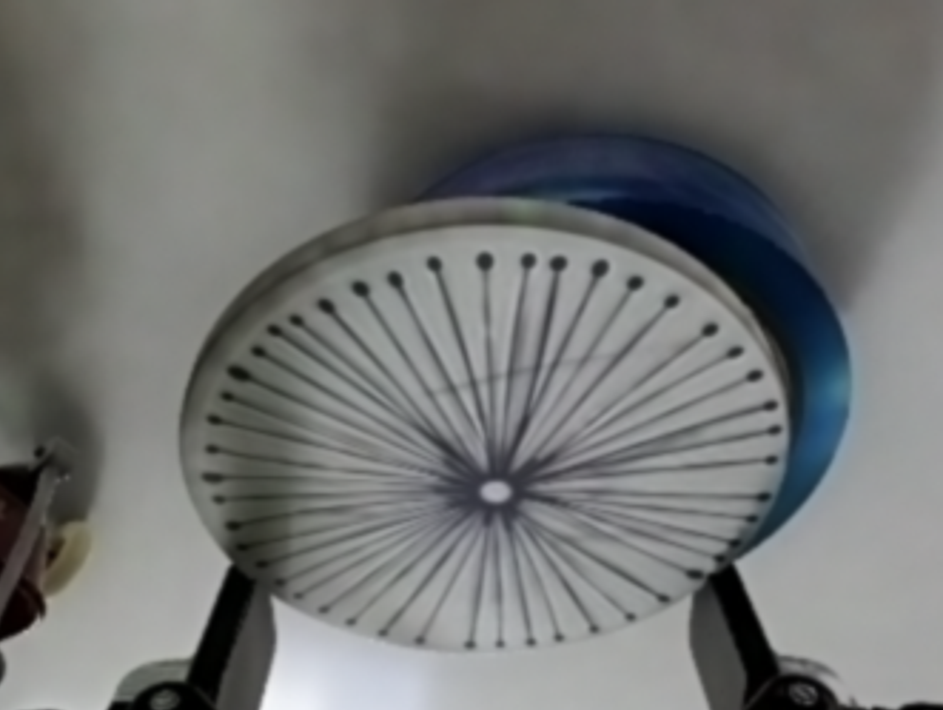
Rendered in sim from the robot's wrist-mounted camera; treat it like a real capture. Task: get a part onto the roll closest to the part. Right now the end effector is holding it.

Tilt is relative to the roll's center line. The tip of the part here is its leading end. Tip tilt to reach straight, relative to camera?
4° away from the camera.

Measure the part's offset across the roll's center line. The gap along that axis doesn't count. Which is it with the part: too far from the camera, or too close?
Too close to the camera, 6.9 mm.

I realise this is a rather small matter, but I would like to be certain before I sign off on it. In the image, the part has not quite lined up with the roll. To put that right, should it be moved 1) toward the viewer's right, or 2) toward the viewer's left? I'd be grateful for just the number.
1

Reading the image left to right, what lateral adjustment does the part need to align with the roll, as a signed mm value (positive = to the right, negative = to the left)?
+18.9 mm
